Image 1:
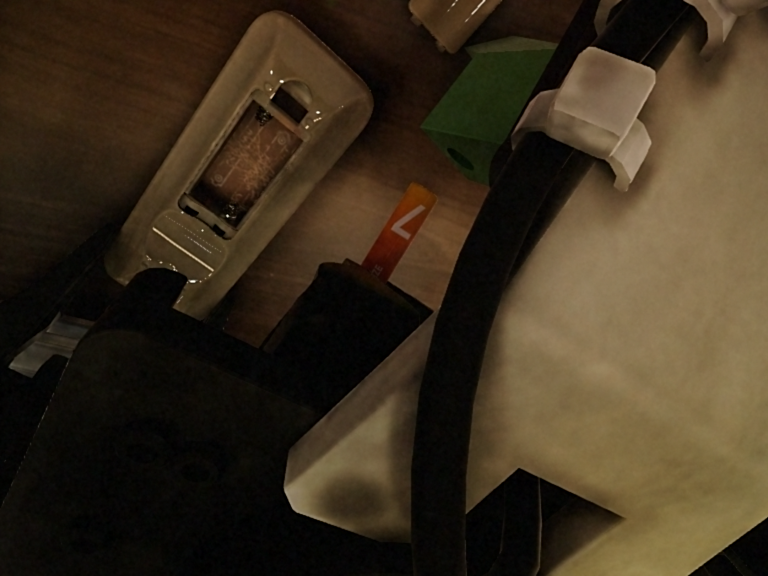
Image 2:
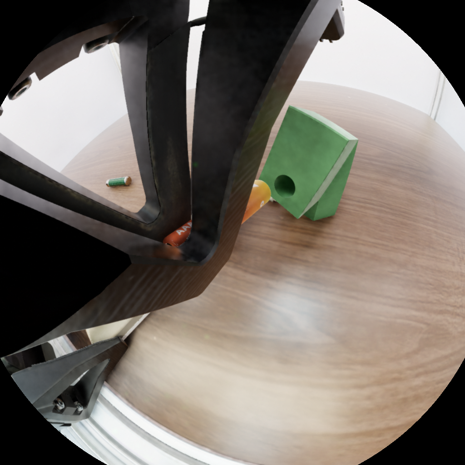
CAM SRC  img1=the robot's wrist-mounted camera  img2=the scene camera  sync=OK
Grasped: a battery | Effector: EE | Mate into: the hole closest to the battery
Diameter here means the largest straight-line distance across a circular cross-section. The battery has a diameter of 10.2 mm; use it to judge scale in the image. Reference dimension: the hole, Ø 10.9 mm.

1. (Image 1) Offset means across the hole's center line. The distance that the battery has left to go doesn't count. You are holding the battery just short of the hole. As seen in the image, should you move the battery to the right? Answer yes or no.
Yes
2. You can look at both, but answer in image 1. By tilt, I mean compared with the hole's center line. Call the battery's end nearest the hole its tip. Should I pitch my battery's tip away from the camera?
Yes.
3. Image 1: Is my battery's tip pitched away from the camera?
No.
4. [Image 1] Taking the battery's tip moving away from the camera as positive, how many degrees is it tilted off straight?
-4°
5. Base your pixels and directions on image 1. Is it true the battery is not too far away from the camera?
Yes
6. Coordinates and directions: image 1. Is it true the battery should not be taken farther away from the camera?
No
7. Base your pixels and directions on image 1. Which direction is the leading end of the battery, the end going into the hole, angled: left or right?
left
